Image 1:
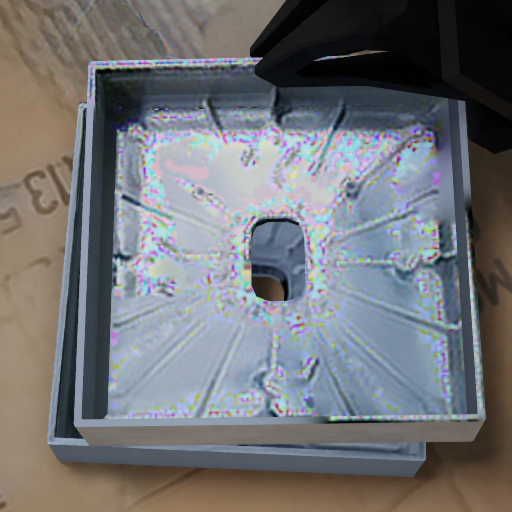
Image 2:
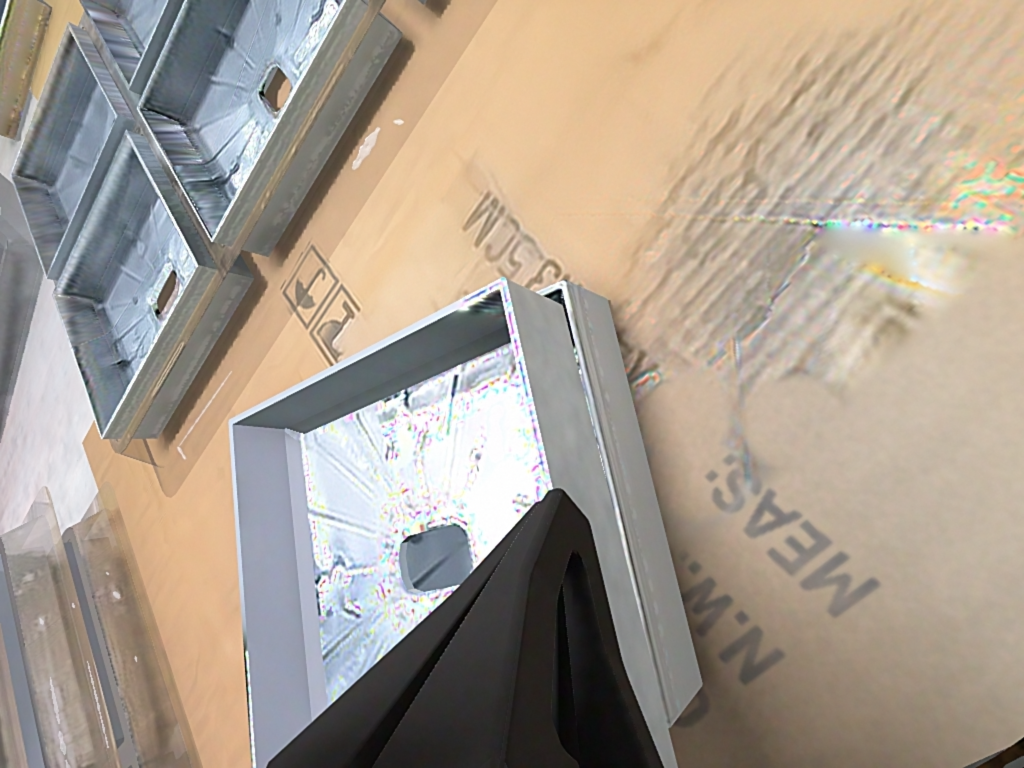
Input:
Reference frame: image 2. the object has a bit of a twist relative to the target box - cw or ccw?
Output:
ccw
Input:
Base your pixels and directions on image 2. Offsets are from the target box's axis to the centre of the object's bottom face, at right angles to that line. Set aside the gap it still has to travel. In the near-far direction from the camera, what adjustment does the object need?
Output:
Move it farther from the camera.
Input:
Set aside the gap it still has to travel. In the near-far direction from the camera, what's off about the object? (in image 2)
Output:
It's too near the camera.
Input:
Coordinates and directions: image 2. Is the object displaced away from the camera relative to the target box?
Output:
No
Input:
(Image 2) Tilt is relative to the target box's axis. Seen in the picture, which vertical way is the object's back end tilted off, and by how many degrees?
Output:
Up, 4°
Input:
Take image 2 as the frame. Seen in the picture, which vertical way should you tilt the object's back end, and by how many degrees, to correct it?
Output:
Down, 4°
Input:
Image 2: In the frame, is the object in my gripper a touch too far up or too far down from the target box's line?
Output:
down
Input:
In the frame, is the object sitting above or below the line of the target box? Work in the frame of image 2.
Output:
Below
